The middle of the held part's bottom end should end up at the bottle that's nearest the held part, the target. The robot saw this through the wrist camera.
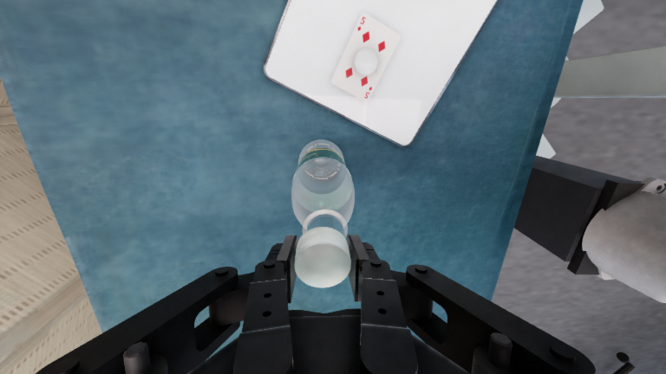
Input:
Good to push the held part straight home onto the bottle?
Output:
Not yet. Swing the held part's back end 4° to the near side, pivoting on its leading end. Move the held part 2.1 mm right. Then guide it straight on.
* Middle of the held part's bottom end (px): (322, 247)
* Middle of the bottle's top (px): (325, 244)
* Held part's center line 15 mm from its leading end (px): (322, 265)
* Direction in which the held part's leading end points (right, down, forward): [-0.06, -0.40, 0.91]
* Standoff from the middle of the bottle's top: 4.5 mm
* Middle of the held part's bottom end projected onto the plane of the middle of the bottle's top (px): (322, 243)
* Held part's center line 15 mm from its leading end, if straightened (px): (322, 263)
